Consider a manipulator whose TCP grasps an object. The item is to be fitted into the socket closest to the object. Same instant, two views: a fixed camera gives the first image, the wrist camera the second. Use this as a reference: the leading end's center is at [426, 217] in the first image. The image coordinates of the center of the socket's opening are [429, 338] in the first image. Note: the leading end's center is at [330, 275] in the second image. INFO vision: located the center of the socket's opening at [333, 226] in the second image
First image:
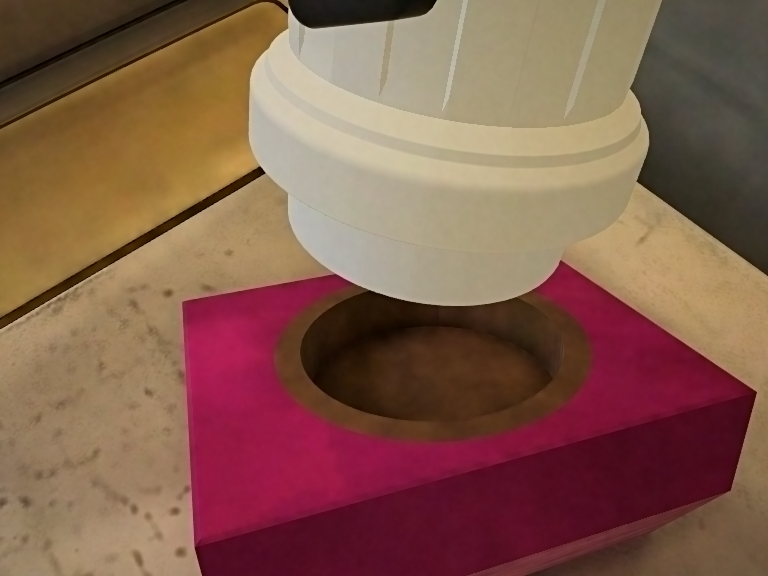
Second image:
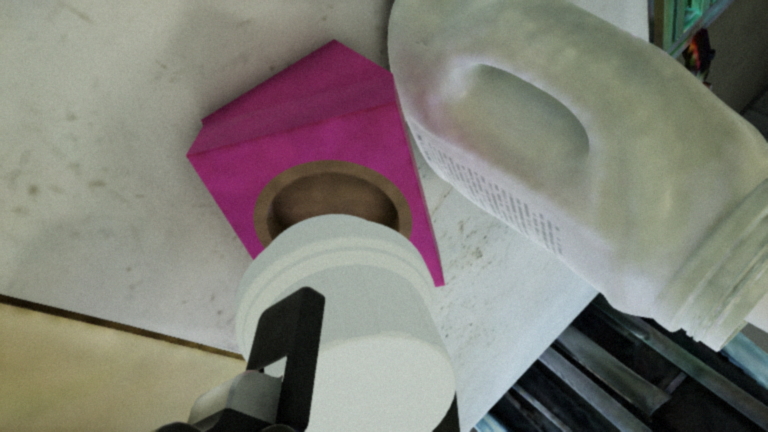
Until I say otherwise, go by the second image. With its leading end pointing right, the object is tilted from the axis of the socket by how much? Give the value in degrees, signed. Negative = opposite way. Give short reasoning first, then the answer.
Leading end at [330, 275]
50 mm back along its center line: [353, 370]
If it were straight, that would be at [319, 390]
The difference has a component of 31.3 px right
At about 3.15 px/mm, that's 31.3 / 3.15 = 9.9 mm
Its tail end leans asin(9.9 / 50) = 11° that way, so its leading end points left
Final answer: -11

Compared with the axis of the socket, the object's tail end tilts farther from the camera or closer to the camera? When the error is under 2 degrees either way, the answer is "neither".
closer

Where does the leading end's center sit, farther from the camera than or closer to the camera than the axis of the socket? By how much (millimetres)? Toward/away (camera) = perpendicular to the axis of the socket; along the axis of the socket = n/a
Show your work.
The second image: leading end at [330, 275], socket at [333, 226]
The first image: leading end at [426, 217], socket at [429, 338]
Let g be the gap along the axis, d the offset away from the second image's camera, and s the offset to the right in the second image
s ≈ 0.2 mm
In the second image it looks 20.0 mm out along the axis: 0.66 g + 0.75 d = 20.0
In the first image it looks -0.3 mm across the axis (right is positive): -1.0 d - 0.03 s = -0.3
Solving: g = 30.0 mm, d = 0.3 mm
Final answer: farther, 0.3 mm
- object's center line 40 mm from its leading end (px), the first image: [464, 19]
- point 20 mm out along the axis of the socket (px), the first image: [428, 260]
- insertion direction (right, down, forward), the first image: [0.05, 0.89, 0.44]
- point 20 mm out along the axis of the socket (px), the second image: [331, 257]
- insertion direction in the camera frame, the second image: [-0.03, -0.64, 0.77]
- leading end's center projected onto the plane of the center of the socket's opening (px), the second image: [334, 227]
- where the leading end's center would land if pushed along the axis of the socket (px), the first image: [428, 339]
